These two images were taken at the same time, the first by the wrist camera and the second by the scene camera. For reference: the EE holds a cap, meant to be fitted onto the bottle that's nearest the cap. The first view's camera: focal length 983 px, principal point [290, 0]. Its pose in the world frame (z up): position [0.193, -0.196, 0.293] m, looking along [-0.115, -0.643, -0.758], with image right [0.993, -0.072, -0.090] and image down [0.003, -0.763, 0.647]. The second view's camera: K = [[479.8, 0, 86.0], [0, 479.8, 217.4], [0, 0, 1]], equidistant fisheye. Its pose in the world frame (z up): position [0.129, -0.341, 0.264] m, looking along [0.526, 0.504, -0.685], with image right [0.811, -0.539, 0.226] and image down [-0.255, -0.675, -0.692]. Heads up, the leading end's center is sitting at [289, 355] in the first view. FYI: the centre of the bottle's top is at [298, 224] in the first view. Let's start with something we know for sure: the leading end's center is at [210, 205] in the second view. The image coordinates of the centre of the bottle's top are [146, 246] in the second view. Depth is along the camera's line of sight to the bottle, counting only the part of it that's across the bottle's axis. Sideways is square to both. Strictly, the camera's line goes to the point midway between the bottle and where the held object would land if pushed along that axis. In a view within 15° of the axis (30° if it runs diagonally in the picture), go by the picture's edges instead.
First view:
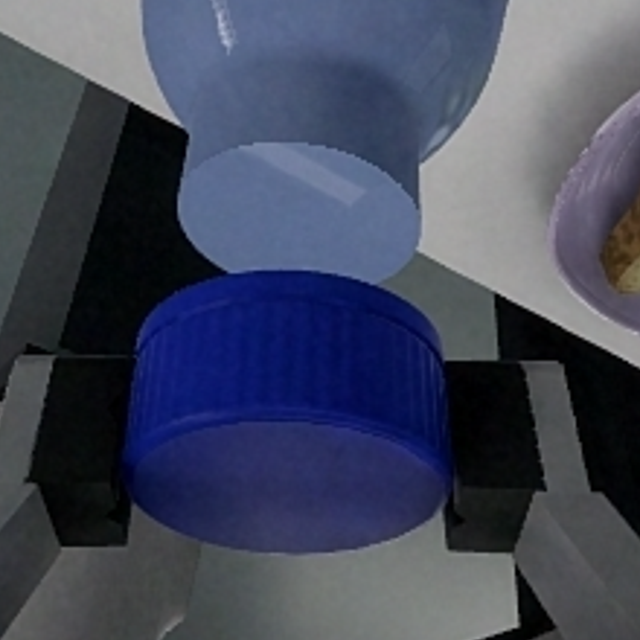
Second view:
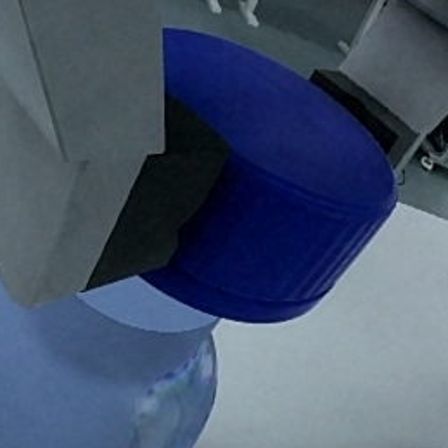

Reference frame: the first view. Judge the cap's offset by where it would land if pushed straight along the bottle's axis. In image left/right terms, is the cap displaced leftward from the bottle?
No
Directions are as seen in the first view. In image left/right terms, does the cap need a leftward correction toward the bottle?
Yes
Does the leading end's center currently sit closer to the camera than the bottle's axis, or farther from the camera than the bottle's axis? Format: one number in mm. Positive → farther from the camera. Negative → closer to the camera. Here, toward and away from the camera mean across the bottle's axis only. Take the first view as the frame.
6.7
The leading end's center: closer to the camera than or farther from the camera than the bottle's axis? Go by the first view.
farther
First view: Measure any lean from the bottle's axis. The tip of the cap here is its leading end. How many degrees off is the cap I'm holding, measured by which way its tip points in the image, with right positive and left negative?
-4°
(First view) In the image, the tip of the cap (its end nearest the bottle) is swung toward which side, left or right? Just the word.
left
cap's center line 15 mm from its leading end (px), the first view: [286, 469]
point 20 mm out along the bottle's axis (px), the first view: [284, 355]
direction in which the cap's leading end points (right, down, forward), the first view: [0.03, -0.65, 0.76]
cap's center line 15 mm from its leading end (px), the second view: [260, 118]
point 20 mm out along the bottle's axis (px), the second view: [190, 154]
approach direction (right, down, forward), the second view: [-0.23, 0.69, 0.69]
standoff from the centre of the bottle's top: 16.2 mm
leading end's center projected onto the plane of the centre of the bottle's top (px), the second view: [170, 276]
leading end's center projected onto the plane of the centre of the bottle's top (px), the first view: [299, 253]
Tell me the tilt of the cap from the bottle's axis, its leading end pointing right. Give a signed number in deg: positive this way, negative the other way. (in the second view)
-2
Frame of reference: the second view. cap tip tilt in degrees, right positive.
-2
